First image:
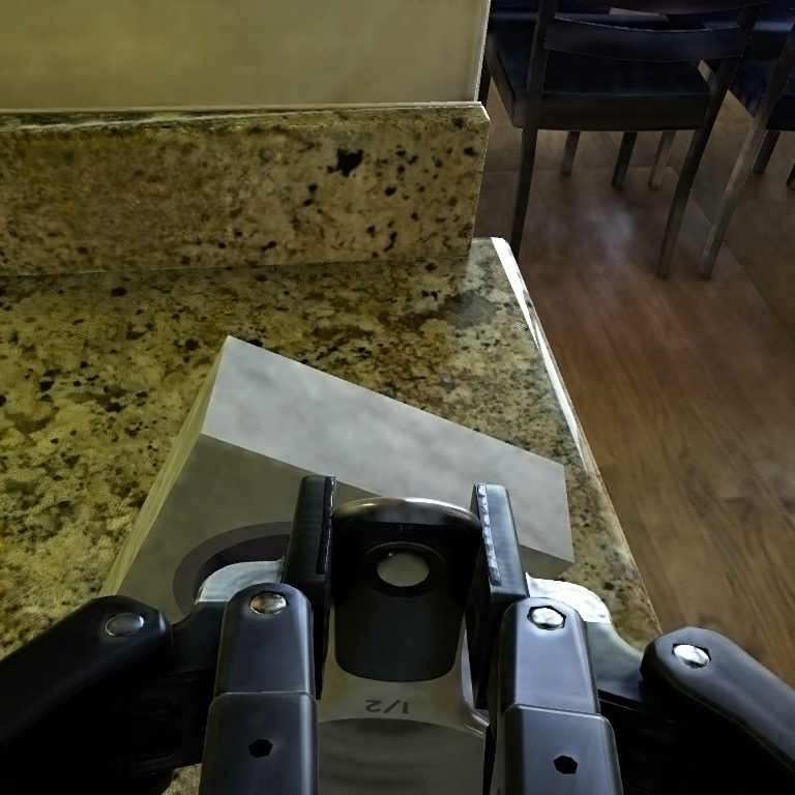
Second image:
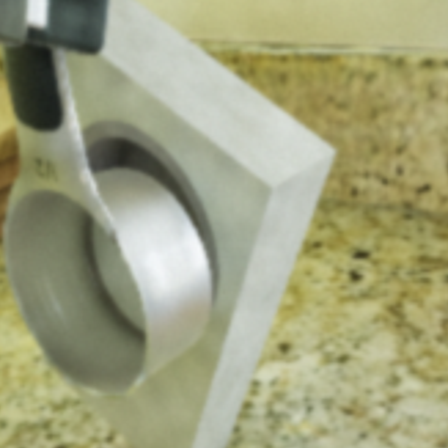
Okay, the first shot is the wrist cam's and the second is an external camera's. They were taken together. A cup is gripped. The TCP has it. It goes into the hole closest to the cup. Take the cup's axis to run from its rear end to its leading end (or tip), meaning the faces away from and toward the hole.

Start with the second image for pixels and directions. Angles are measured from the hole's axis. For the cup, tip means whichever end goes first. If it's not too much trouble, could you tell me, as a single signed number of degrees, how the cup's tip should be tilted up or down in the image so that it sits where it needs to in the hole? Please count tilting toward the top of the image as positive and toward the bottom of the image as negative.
+4°
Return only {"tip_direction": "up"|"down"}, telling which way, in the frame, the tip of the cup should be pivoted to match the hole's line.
{"tip_direction": "up"}
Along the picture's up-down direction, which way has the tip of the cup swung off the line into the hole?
Downward
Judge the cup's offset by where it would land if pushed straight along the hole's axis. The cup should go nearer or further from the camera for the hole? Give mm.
Further, 18.5 mm.
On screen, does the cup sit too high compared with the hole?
No
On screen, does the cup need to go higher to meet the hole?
Yes
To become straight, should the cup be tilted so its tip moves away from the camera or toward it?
It should be tilted so its tip moves toward the camera.
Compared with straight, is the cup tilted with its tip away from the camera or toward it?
It's tilted with its tip away from the camera.
